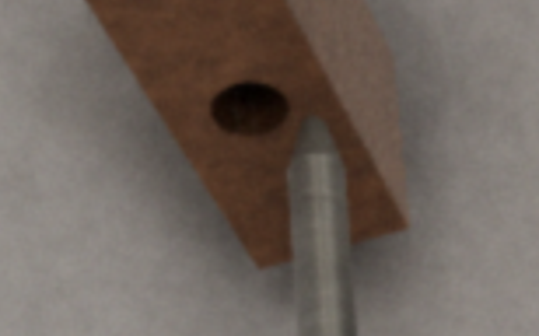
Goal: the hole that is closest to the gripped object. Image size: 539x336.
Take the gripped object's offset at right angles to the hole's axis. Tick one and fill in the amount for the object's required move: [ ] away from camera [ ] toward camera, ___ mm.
Away from camera, 1.8 mm
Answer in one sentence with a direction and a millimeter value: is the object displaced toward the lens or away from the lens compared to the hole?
It is displaced 1.8 mm toward the lens.
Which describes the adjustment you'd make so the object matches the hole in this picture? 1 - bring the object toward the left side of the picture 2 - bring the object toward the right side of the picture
1
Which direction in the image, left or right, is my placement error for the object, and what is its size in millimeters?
Right, 6.7 mm
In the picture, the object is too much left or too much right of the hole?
Too much right
